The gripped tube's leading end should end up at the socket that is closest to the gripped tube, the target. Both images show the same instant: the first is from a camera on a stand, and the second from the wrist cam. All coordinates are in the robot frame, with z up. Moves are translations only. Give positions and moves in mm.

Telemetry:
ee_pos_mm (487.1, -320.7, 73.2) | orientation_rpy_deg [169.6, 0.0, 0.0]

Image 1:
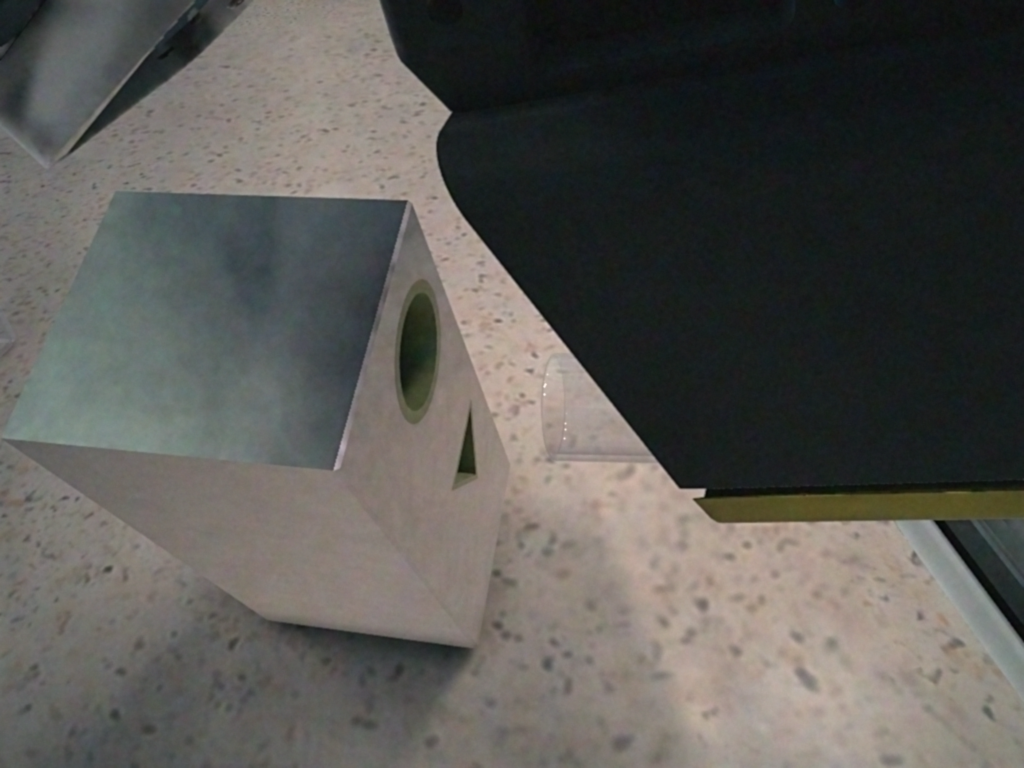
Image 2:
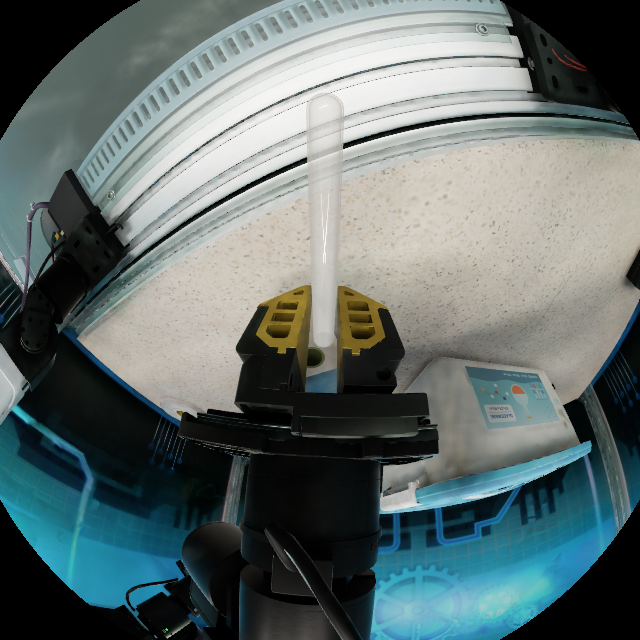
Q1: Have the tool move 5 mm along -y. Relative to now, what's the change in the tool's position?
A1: (0.0, -5.0, 0.0)
